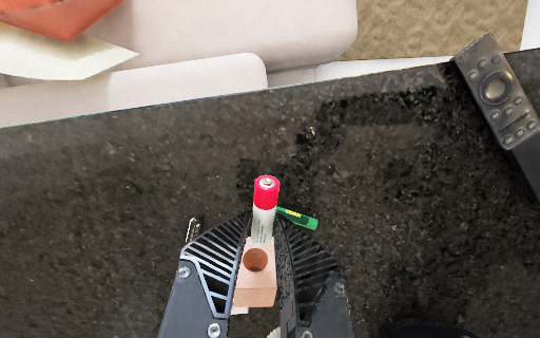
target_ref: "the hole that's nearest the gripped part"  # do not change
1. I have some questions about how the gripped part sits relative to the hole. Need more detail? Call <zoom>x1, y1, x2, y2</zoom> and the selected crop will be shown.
<zoom>180, 150, 330, 300</zoom>
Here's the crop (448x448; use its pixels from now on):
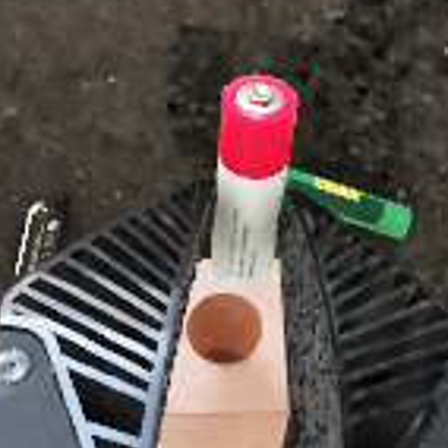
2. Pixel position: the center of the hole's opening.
[224, 327]
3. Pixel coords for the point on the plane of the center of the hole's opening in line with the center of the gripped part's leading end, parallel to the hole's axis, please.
[235, 330]
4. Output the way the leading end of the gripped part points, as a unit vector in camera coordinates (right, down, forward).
[-0.09, 0.80, 0.59]
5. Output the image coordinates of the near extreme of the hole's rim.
[221, 364]
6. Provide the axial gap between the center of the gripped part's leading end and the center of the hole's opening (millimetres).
30.3
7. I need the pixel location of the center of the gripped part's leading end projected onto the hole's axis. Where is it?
[229, 259]
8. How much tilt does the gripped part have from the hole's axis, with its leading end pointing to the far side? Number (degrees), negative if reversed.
-4
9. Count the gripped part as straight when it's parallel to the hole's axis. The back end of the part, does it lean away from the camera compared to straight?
Yes
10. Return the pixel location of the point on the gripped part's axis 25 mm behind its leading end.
[250, 186]
